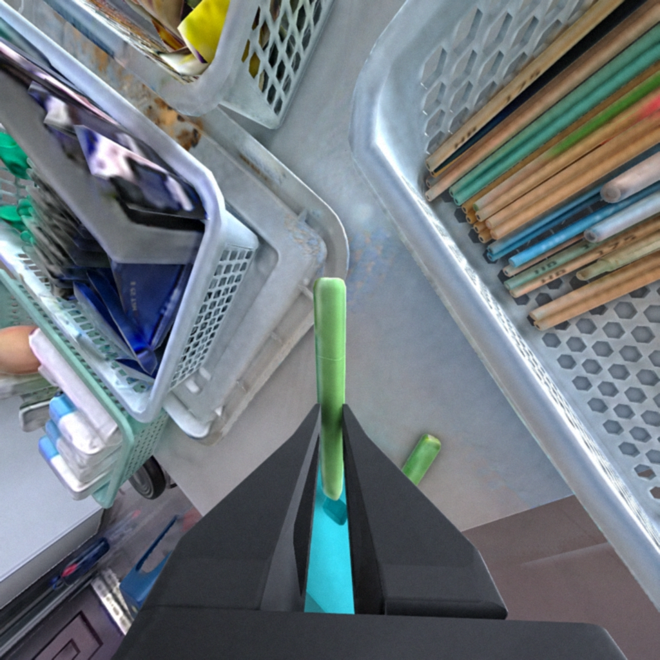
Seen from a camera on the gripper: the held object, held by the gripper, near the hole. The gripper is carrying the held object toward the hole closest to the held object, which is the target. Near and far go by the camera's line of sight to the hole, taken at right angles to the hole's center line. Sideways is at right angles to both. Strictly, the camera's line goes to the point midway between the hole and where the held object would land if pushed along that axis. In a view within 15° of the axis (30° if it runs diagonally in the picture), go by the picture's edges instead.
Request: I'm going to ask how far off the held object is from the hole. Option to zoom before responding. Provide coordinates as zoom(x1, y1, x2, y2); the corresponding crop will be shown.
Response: zoom(260, 420, 400, 560)
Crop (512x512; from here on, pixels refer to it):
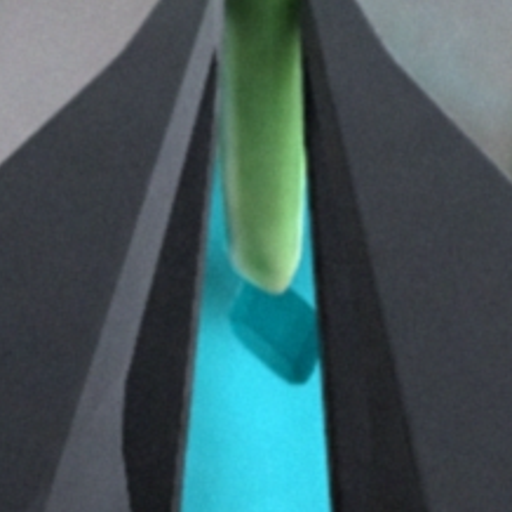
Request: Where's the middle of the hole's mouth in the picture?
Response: (277, 323)
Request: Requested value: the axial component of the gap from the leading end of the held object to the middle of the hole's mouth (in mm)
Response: 17.9
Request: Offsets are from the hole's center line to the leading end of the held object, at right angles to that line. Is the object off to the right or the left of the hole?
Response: It's off to the left.
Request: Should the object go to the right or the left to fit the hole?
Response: It should go to the right.
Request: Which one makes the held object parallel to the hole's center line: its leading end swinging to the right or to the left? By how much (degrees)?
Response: 15 deg left
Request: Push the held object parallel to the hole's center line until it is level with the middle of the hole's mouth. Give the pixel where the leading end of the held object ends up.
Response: (237, 321)
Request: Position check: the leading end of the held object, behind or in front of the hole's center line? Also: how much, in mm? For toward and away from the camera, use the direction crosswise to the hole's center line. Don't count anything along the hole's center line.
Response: 4.8 mm in front
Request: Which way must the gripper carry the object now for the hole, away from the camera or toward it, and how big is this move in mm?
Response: Away from the camera, 4.8 mm.
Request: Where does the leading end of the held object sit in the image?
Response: (262, 264)
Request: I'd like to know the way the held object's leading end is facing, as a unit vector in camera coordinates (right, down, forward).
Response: [0.01, 0.94, 0.34]
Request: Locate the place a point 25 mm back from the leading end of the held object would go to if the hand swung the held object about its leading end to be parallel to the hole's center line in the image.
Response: (302, 175)
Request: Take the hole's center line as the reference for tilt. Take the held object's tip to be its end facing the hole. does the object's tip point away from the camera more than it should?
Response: yes
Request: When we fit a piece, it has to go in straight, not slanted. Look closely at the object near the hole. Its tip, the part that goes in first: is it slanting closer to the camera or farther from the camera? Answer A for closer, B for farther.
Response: B
